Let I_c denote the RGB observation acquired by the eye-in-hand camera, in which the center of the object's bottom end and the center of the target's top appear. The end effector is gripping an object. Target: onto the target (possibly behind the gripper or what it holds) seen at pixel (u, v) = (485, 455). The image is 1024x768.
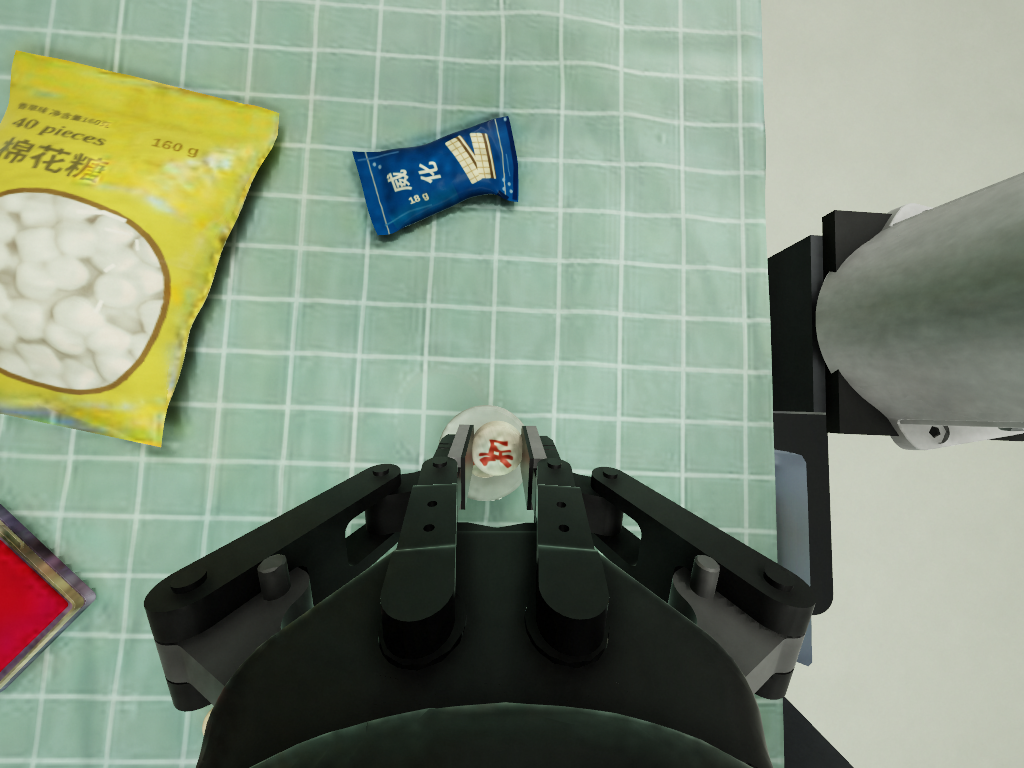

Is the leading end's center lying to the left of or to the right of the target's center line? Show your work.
Leading end at (497, 443), target at (485, 455)
Gap along the axis ≈ 17.7 mm
Pushed straight on, it lands at (497, 439)
Its miss has a component of 12.3 px to the right
Scale that way ≈ 1.82 px/mm
Offset = 12.3 / 1.82 = 6.8 mm
Answer: Right

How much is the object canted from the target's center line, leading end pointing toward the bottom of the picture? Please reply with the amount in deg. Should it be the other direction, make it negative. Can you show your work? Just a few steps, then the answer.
Leading end at (497, 443)
10 mm back along its center line: (497, 452)
If it were straight, that would be at (497, 446)
The difference has a component of 5.8 px toward the bottom of the picture
At about 2.17 px/mm, that's 5.8 / 2.17 = 2.7 mm
Its back end leans asin(2.7 / 10) = 16° that way, so its leading end points toward the top of the picture
Answer: -16

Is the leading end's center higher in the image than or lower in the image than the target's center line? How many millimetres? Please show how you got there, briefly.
Leading end at (497, 443), target at (485, 455)
Gap along the axis ≈ 17.7 mm
Pushed straight on, it lands at (497, 439)
Its miss has a component of 15.3 px toward the top of the picture
Scale that way ≈ 1.84 px/mm
Offset = 15.3 / 1.84 = 8.3 mm
Answer: Higher, 8.3 mm

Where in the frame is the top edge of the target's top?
(485, 432)

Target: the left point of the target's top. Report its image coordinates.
(462, 455)

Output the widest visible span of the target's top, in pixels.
46 px

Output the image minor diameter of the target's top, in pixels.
44 px

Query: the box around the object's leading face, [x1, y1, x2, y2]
[472, 419, 522, 466]

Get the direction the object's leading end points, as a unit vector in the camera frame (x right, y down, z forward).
[-0.04, -0.20, 0.98]
